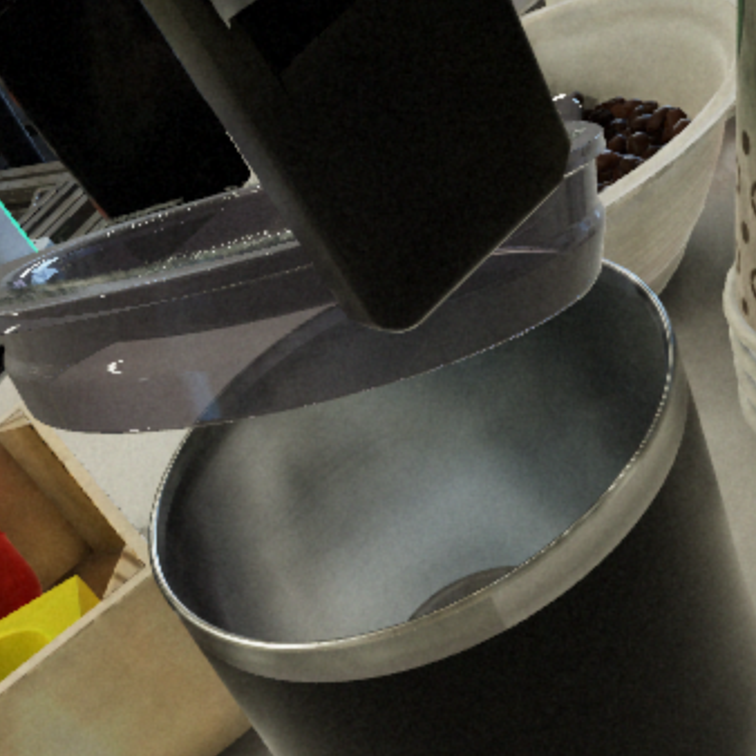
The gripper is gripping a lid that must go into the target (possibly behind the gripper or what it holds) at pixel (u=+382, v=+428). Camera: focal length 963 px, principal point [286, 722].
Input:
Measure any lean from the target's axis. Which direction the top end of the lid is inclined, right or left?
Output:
It is inclined to the right.
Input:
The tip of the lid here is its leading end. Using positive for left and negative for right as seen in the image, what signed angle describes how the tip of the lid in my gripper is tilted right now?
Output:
16.2°
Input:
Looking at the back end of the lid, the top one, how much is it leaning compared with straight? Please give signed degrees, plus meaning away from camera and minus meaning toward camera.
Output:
+15.2°
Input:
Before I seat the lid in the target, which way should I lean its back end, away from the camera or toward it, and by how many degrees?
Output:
Toward the camera, by 15.2 degrees.
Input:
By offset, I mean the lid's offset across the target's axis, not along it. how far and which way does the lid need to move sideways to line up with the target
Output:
4.0 mm right
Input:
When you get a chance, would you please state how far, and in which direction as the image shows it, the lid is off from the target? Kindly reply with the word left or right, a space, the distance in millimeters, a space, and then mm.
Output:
left 4.0 mm
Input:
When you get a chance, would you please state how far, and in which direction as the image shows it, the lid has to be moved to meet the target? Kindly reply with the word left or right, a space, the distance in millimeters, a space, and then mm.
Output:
right 4.0 mm
